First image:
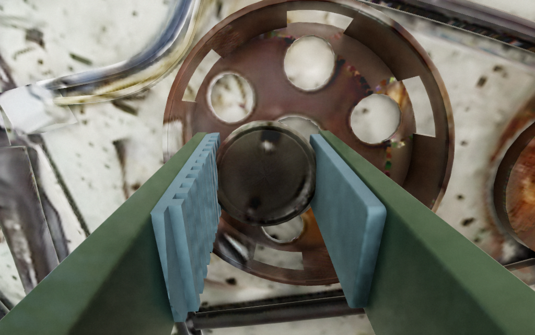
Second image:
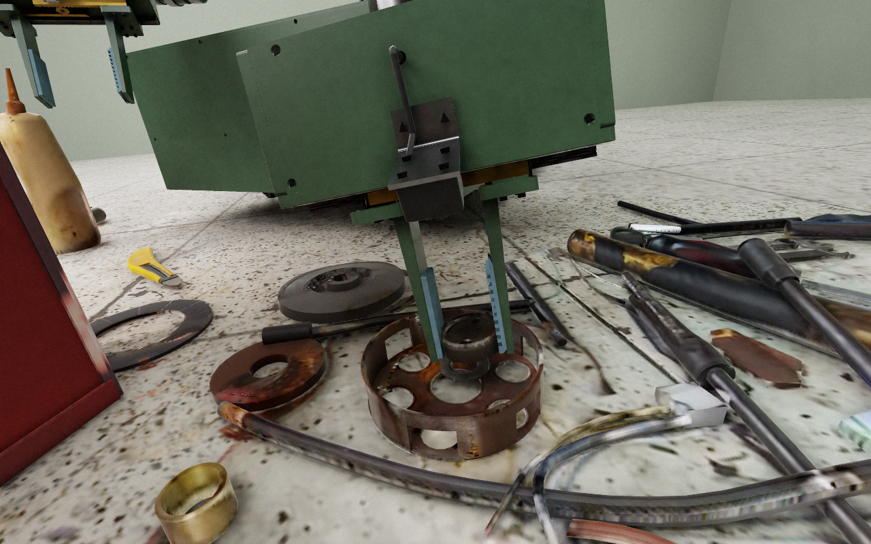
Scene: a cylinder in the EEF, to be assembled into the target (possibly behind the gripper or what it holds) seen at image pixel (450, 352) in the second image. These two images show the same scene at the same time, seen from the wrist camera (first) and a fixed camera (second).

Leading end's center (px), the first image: (264, 168)
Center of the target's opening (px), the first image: (300, 159)
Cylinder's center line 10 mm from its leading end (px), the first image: (264, 176)
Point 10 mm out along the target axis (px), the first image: (301, 165)
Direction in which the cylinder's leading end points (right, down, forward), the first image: [-0.04, -0.25, 0.97]
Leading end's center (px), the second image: (472, 345)
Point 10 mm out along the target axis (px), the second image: (449, 336)
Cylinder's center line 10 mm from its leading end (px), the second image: (469, 329)
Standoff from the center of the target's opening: 0.2 cm
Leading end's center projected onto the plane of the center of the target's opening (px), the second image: (473, 349)
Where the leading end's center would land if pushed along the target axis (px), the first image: (264, 166)

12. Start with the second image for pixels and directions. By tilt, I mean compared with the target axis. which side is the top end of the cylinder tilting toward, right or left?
left

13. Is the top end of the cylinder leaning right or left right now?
Left

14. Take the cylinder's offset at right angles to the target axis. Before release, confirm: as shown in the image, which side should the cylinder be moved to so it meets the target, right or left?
Left

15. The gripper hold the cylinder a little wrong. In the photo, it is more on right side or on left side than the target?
Right side

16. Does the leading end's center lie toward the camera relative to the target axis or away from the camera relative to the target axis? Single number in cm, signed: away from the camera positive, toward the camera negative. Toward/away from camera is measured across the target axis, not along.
0.2
